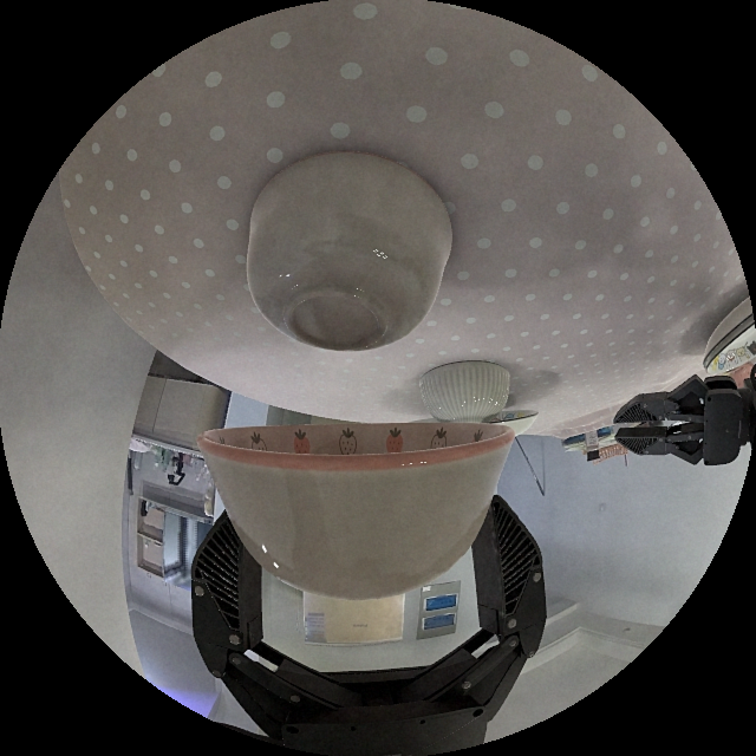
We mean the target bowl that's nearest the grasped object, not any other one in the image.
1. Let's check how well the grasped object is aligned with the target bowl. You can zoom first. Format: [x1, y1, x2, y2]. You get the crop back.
[110, 160, 570, 620]
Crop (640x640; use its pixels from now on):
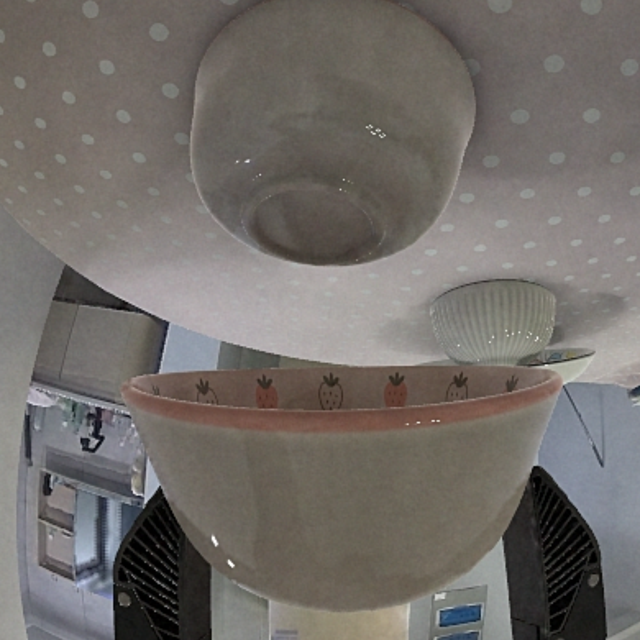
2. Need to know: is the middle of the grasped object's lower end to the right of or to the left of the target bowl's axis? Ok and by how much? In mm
14.5 mm right
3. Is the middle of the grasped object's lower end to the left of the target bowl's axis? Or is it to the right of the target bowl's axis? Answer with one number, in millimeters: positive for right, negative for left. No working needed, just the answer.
+14.5
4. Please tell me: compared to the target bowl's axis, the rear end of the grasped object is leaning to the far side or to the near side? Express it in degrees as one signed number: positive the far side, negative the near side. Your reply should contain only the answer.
+15
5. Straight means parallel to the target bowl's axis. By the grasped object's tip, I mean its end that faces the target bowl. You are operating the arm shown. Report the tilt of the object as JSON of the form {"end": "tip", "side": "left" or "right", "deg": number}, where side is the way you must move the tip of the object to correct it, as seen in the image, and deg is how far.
{"end": "tip", "side": "right", "deg": 6}
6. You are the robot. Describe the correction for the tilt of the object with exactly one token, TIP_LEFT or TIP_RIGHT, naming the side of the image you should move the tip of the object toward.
TIP_RIGHT
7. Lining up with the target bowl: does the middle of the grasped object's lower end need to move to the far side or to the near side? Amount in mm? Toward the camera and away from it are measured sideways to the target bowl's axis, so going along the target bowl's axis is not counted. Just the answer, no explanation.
3.0 mm to the near side
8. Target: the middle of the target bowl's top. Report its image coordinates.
x=311, y=231
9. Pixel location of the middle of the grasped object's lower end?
x=341, y=376
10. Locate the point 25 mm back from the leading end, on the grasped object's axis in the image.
x=344, y=456
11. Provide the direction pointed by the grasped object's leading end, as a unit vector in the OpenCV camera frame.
[-0.02, -0.99, 0.12]
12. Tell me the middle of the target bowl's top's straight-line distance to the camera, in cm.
12.7 cm
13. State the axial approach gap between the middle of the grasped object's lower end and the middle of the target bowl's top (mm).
48.1
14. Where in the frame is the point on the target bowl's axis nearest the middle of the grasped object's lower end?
x=293, y=370
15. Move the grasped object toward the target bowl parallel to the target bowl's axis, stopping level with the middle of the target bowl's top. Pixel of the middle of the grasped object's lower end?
x=352, y=240
